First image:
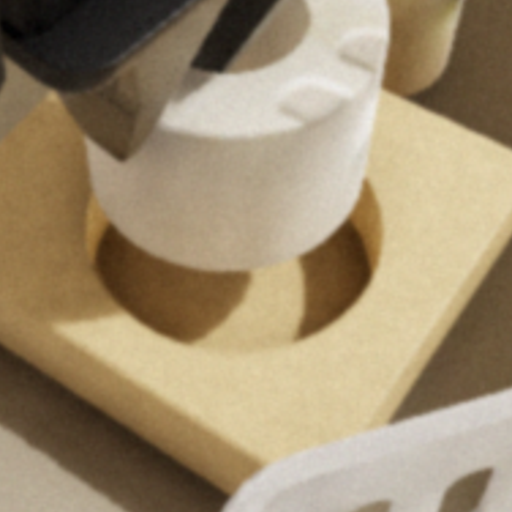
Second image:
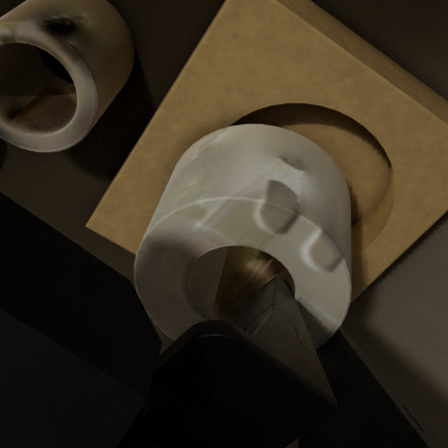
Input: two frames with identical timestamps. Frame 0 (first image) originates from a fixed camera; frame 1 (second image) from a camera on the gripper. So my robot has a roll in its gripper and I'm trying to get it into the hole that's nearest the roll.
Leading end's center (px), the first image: [225, 158]
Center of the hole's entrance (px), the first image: [233, 222]
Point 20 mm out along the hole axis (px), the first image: [235, 164]
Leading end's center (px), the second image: [258, 207]
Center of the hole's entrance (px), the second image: [297, 193]
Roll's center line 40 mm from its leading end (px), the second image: [241, 286]
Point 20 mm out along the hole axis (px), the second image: [293, 227]
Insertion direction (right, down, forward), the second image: [0.09, -0.56, 0.82]
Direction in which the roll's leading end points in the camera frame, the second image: [0.10, -0.56, 0.82]
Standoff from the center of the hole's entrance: 0.71 cm
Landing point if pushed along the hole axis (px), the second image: [260, 196]
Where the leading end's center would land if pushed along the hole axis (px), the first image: [224, 178]
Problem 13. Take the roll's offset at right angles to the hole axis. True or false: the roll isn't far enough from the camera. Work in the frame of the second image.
False
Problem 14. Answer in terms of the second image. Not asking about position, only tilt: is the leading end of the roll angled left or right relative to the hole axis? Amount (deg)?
Right, 1°
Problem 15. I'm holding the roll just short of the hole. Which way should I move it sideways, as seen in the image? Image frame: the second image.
Right.
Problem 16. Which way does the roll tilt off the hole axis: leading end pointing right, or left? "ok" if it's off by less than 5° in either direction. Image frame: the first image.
ok
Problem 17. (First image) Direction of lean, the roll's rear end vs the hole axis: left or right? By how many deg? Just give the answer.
Left, 1°
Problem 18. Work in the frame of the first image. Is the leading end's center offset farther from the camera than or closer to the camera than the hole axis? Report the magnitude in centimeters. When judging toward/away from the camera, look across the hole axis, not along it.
Farther, 1.21 cm
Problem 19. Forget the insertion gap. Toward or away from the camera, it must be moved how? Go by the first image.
Toward the camera
